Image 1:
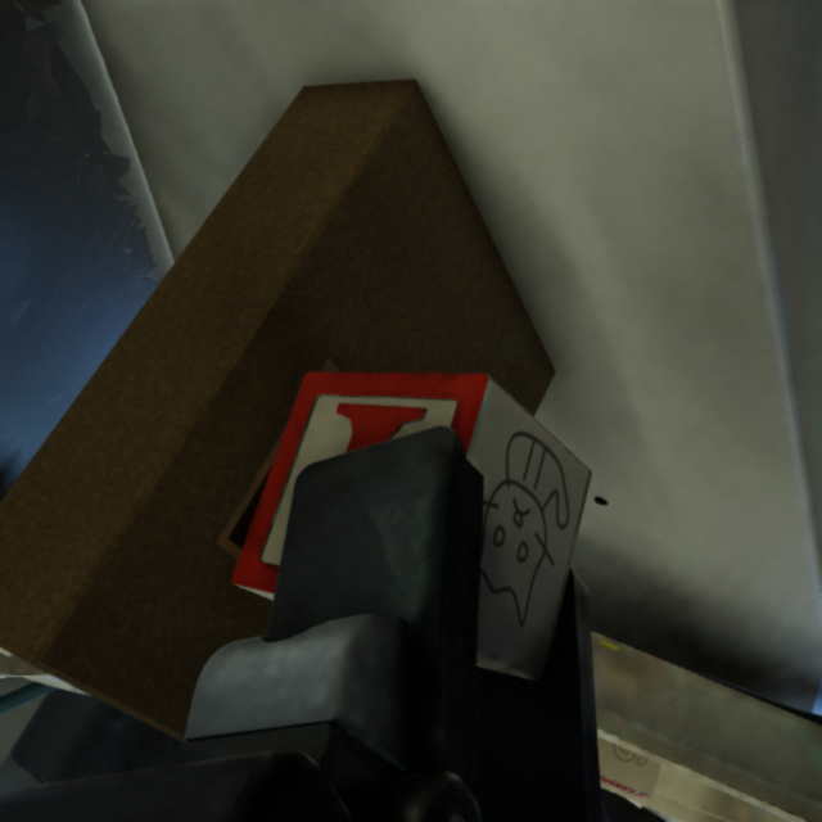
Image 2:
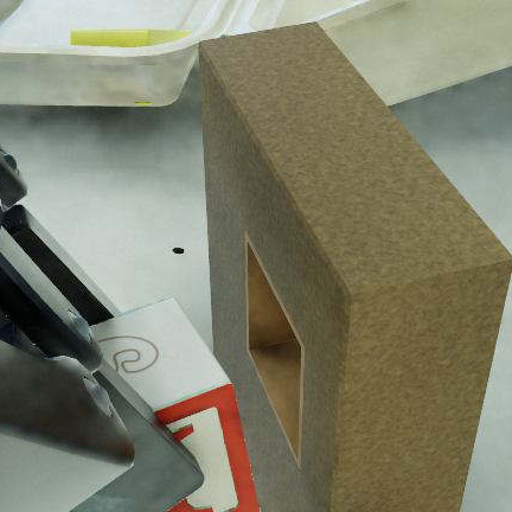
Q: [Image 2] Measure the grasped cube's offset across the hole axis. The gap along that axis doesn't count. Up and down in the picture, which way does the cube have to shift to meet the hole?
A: Up

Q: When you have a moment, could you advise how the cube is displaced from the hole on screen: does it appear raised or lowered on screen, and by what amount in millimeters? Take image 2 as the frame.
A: Lowered, 6.9 mm

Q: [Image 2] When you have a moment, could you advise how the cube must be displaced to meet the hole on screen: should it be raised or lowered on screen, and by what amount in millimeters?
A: Raised, 6.9 mm

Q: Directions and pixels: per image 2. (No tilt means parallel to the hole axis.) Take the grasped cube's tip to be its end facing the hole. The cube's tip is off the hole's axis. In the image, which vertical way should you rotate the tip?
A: Down

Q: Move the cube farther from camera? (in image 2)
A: Yes
